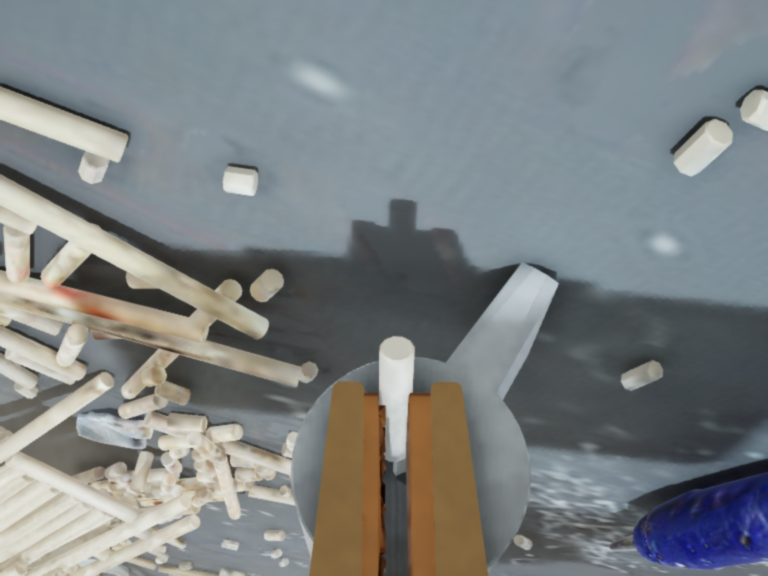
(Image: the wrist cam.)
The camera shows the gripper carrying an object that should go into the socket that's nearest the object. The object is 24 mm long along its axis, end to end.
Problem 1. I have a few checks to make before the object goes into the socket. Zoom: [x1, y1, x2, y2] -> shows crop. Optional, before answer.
[270, 320, 470, 520]
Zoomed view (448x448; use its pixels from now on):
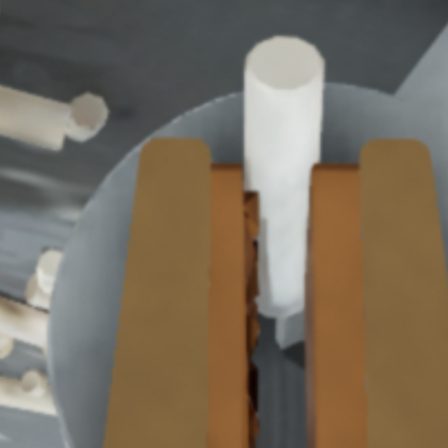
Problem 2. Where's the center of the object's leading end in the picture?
(277, 290)
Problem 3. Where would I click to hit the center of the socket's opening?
(316, 330)
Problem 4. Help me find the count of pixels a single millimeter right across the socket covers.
13.9
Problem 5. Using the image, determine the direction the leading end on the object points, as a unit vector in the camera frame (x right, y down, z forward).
[-0.01, 0.70, 0.72]
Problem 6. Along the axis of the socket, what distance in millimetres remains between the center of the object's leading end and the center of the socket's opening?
11 mm
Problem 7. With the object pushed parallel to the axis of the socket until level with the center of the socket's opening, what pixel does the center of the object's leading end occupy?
(272, 334)
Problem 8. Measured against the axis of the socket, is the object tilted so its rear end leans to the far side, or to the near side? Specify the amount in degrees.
Far side, 18°
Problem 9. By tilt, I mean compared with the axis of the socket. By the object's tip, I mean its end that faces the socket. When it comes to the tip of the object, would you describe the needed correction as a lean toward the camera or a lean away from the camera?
Away
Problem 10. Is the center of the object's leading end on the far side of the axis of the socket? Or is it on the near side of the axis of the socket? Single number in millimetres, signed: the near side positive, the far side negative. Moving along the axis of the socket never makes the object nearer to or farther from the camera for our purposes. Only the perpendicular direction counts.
+1
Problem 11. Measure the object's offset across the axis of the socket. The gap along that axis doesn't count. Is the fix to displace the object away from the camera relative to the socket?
Yes
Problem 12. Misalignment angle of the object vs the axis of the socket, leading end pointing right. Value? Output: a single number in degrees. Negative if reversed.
+3
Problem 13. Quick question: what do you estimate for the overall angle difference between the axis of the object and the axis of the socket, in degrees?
18°
